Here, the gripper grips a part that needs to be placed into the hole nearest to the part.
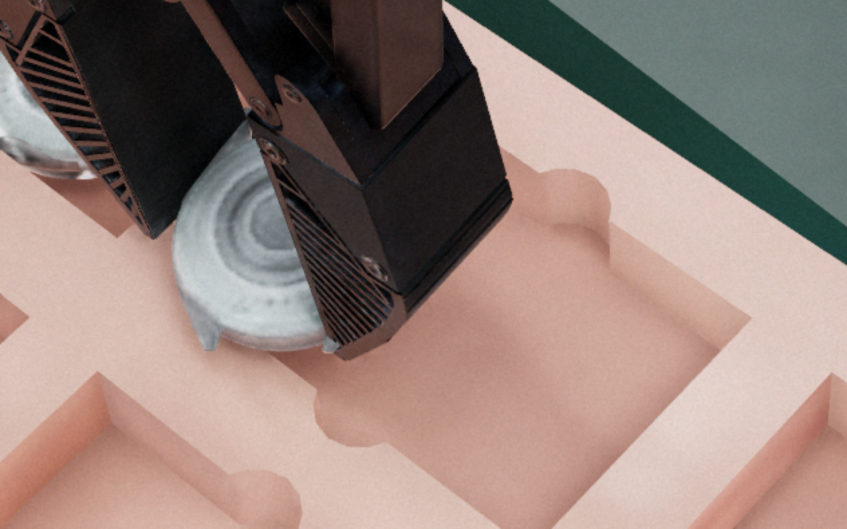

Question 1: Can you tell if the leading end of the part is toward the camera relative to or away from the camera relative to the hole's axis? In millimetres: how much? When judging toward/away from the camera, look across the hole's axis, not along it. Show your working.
Leading end at x=297, y=249, hole at x=465, y=304
Gap along the axis ≈ 8.0 mm
Pushed straight in, it lands at x=301, y=277
Its miss has a component of 48.8 px away from the camera
Scale that way ≈ 4.49 px/mm
Offset = 48.8 / 4.49 = 10.9 mm
Final answer: 10.9 mm away

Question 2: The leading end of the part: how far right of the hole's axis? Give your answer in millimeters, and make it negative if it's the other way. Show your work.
Leading end at x=297, y=249, hole at x=465, y=304
Gap along the axis ≈ 8.0 mm
Pushed straight in, it lands at x=301, y=277
Its miss has a component of 158.0 px left
Scale that way ≈ 5.65 px/mm
Offset = 158.0 / 5.65 = 28.0 mm
Final answer: -28.0

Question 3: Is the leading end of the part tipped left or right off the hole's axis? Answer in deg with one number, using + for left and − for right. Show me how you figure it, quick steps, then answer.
Leading end at x=297, y=249
10 mm back along its center line: x=284, y=221
If it were straight, that would be at x=290, y=214
The difference has a component of 7.6 px left
At about 5.8 px/mm, that's 7.6 / 5.8 = 1.3 mm
Its top leans asin(1.3 / 10) = 7° that way, so its leading end points right
Final answer: -7

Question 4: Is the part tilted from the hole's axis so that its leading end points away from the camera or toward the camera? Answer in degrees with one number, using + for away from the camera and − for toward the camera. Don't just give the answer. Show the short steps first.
Leading end at x=297, y=249
10 mm back along its center line: x=284, y=221
If it were straight, that would be at x=290, y=214
The difference has a component of 5.6 px toward the camera
At about 4.49 px/mm, that's 5.6 / 4.49 = 1.2 mm
Its top leans asin(1.2 / 10) = 7° that way, so its leading end points away from the camera
Final answer: +7

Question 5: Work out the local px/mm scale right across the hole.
5.7

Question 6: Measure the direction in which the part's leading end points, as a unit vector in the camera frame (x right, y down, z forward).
[0.16, 0.50, 0.85]

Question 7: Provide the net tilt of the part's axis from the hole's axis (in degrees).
10
